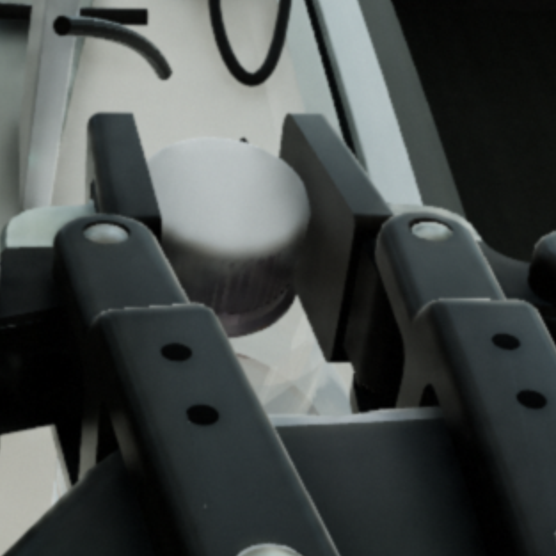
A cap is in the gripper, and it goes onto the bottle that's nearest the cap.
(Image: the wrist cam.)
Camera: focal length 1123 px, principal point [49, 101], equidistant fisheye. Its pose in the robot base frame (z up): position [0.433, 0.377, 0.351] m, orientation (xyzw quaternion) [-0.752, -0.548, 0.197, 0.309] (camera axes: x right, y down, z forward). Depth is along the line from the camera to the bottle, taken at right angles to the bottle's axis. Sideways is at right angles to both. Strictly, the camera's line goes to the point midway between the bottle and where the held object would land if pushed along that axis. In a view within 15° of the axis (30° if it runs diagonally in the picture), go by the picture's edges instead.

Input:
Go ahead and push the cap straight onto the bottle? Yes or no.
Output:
No. Tilt the cap's top 3 degrees right and 10 degrees toward the camera, pivoting on its leading end. Move the cap 9.4 mm right and 7.6 mm away from the camera. Then guide it straight on.
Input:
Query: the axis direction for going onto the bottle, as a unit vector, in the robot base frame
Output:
[0.00, 0.00, -1.00]
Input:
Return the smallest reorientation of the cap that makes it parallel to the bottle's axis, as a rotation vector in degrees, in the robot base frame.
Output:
[3, 10, 0]
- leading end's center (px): [208, 272]
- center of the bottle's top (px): [256, 315]
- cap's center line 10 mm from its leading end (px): [217, 223]
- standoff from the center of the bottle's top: 18.5 mm
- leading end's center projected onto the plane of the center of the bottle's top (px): [190, 335]
